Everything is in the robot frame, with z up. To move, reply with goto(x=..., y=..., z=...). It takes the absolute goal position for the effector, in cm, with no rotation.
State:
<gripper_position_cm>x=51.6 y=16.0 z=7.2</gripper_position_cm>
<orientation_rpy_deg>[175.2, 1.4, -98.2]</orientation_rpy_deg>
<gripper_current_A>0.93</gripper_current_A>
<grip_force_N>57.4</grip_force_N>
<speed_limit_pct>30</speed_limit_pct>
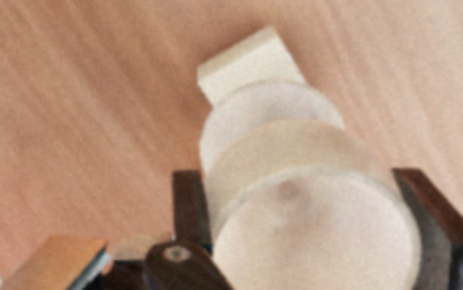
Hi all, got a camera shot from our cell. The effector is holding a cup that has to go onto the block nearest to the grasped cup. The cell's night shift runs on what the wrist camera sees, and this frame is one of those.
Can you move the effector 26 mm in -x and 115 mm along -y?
goto(x=49.0, y=4.5, z=7.2)
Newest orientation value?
[175.2, 1.4, -98.2]
